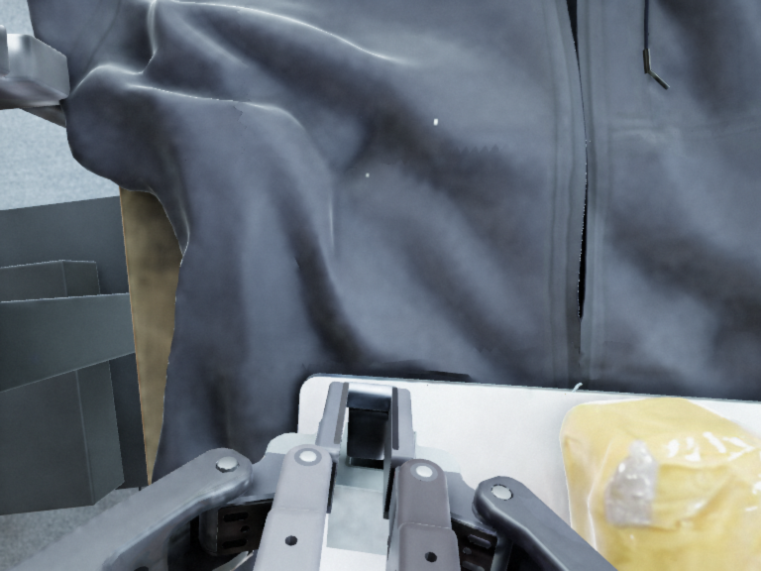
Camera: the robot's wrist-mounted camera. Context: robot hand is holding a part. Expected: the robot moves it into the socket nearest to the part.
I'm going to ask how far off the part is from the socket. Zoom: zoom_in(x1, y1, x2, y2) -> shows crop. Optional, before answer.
zoom_in(320, 380, 450, 510)
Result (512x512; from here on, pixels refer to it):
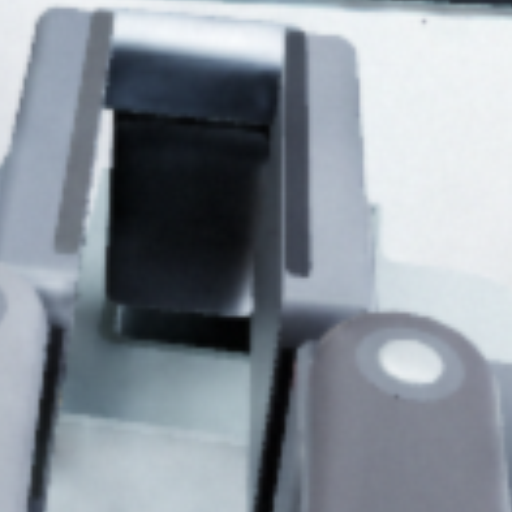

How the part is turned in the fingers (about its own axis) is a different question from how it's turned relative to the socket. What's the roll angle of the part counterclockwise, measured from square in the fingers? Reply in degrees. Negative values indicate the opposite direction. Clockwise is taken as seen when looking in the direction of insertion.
-1

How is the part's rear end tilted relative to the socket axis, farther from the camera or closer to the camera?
Farther

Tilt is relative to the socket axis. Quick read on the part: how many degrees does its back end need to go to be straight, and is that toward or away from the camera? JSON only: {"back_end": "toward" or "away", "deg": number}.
{"back_end": "toward", "deg": 2}

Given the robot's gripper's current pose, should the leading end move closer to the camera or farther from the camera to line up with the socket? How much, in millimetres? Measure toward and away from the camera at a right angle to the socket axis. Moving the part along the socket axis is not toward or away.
0.1 mm farther

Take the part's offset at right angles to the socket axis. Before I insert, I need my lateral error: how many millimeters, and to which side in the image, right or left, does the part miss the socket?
2.1 mm, left

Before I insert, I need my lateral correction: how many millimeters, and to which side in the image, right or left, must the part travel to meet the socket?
2.1 mm, right

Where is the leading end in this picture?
(179, 286)

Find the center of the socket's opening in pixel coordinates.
(202, 307)

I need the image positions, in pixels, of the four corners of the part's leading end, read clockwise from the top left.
(108, 250), (256, 262), (254, 325), (99, 312)

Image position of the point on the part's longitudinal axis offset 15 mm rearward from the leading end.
(192, 138)

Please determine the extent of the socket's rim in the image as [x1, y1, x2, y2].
[111, 259, 289, 358]

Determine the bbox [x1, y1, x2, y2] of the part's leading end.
[99, 250, 256, 325]

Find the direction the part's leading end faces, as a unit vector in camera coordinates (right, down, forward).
[-0.08, 0.94, 0.34]

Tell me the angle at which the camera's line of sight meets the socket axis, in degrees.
50

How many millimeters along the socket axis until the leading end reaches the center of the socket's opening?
2.1 mm

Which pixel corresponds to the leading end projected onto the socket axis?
(204, 288)

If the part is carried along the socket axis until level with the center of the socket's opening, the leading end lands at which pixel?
(178, 306)

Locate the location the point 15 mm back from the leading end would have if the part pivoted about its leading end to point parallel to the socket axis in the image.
(193, 142)
